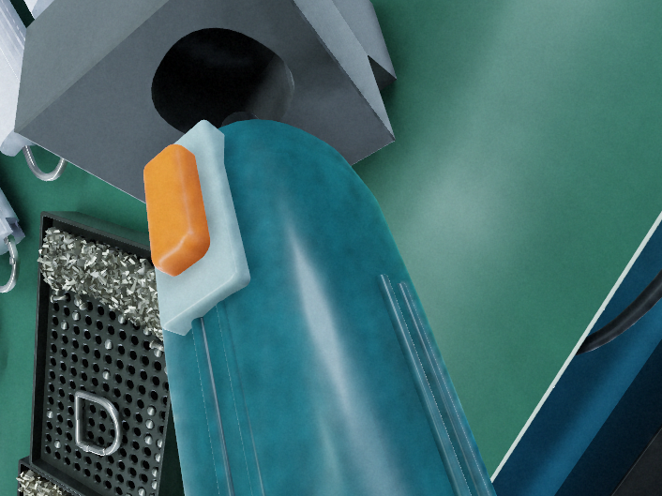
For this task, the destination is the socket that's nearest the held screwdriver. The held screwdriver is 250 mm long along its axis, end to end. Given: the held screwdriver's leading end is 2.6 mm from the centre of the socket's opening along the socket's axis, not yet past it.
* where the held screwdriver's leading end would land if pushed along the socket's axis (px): (240, 119)
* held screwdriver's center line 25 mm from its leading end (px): (263, 211)
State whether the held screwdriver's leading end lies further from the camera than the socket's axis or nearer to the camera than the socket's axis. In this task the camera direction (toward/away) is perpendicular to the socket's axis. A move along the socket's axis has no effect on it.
further
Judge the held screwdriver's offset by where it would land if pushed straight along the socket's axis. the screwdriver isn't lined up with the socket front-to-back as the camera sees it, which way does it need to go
forward, toward the camera
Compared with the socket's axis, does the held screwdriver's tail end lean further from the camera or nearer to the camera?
nearer
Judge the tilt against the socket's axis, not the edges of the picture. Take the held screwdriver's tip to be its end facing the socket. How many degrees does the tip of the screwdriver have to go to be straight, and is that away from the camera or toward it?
6°, toward the camera
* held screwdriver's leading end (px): (241, 128)
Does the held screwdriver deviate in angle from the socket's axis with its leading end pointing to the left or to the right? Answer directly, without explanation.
left
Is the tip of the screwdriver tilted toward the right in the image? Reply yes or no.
no
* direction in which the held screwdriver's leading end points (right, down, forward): [-0.27, -0.82, 0.51]
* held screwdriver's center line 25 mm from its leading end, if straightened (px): (255, 221)
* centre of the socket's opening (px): (224, 94)
